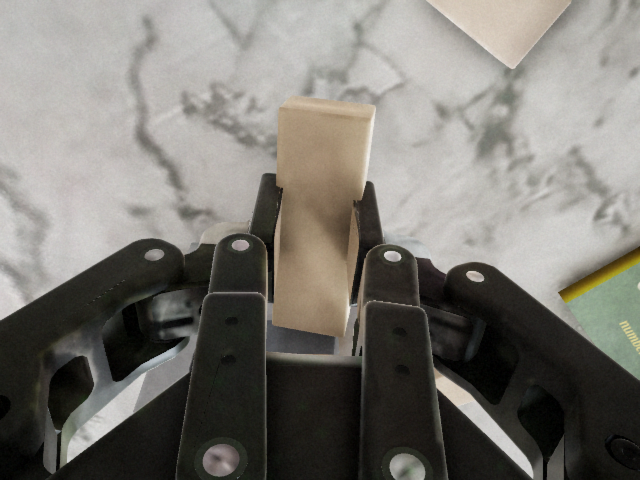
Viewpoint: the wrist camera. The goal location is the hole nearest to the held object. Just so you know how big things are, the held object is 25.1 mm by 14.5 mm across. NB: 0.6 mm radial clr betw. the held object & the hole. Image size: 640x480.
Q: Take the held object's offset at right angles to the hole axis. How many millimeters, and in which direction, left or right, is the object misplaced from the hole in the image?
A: 3.8 mm, right
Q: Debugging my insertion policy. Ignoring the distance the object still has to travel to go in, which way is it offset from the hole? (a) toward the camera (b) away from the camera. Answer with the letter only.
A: b
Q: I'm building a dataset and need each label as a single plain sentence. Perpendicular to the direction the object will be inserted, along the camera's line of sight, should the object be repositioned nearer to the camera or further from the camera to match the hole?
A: It should be repositioned nearer to the camera.
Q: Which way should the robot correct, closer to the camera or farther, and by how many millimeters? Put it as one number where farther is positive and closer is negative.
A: -8.6 mm
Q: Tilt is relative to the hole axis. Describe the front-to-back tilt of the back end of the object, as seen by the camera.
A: Leaning away from the camera
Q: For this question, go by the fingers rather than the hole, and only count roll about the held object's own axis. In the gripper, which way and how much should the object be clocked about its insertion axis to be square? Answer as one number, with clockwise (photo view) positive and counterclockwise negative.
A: -10°
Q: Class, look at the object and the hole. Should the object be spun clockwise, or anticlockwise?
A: anticlockwise
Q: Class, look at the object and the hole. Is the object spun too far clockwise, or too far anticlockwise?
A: clockwise
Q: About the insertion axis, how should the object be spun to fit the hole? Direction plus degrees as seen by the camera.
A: CCW 13°
